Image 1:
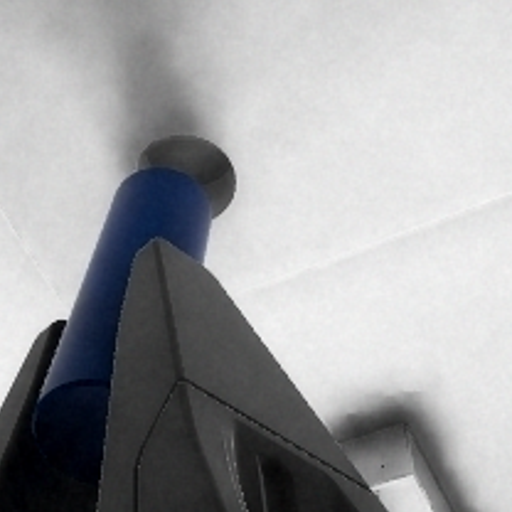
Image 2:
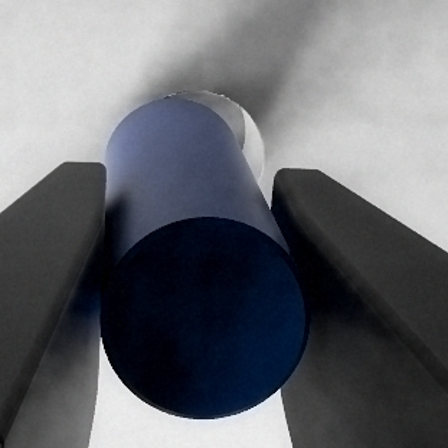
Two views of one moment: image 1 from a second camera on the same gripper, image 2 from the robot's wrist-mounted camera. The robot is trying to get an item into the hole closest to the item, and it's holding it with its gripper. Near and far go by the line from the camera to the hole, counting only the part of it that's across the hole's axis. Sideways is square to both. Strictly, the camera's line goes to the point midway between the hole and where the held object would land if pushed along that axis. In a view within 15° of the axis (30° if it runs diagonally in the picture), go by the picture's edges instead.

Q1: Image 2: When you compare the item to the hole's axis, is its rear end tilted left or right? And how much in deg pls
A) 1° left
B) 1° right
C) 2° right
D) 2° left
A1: D

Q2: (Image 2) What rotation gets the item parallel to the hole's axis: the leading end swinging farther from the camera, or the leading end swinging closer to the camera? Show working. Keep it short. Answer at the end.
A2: If it were straight, the item would be seen about 16° from end-on
It's seen about 14° from end-on
Its rear end leans 16 - 14 = 2° closer to the camera, so its leading end points farther from the camera
Answer: Closer

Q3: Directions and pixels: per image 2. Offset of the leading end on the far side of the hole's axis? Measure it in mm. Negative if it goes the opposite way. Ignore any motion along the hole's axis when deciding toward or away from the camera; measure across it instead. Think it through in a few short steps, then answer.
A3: Image 2: leading end at (172, 164), hole at (195, 158)
Image 1: leading end at (162, 210), hole at (184, 181)
Let g be the gap along the axis, d the offset away from image 2's camera, and s the offset to the right in image 2
s ≈ -2.8 mm
In image 2 it looks -0.4 mm out along the axis: 0.27 g + 0.96 d + 0.03 s = -0.4
In image 1 it looks 5.1 mm out along the axis: 0.49 g + 0.17 d - 0.86 s = 5.1
Solving: g = 6.2 mm, d = -2.1 mm
Answer: -2.1
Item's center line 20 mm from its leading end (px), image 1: (142, 284)
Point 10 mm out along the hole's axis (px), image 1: (178, 212)
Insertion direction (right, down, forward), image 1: [0.10, -0.41, 0.91]
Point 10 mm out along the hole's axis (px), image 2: (205, 180)
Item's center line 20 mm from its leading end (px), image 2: (182, 213)
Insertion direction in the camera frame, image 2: [-0.09, -0.13, 0.99]
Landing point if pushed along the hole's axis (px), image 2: (167, 151)
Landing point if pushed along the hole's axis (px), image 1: (166, 190)

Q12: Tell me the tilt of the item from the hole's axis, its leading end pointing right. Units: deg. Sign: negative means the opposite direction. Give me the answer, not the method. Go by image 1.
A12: 2

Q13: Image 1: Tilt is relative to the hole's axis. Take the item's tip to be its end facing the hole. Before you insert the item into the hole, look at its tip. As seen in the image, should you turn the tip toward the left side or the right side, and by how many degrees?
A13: The left side, 2 degrees
